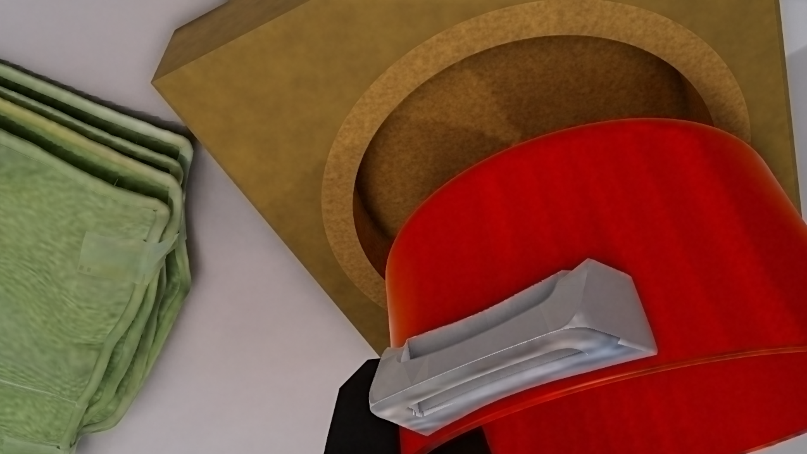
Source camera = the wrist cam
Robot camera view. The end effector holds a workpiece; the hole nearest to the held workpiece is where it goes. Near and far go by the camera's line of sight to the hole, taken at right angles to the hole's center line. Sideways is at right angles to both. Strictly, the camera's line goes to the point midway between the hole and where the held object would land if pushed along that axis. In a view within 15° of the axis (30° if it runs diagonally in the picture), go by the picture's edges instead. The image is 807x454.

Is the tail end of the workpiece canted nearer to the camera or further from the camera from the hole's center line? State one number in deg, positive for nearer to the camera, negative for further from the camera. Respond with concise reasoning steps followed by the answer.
If it were straight, the workpiece would be seen about 44° from end-on
It's seen about 62° from end-on
Its tail end leans 62 - 44 = 18° further from the camera, so its leading end points nearer to the camera
=> -18
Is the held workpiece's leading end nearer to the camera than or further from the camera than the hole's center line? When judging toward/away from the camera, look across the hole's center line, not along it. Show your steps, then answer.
Leading end at [564, 228], hole at [533, 204]
Gap along the axis ≈ 12.1 mm
Pushed straight in, it lands at [552, 194]
Its miss has a component of 3.0 px nearer to the camera
Scale that way ≈ 3.21 px/mm
Offset = 3.0 / 3.21 = 0.9 mm
=> Nearer
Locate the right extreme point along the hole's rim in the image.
[717, 142]
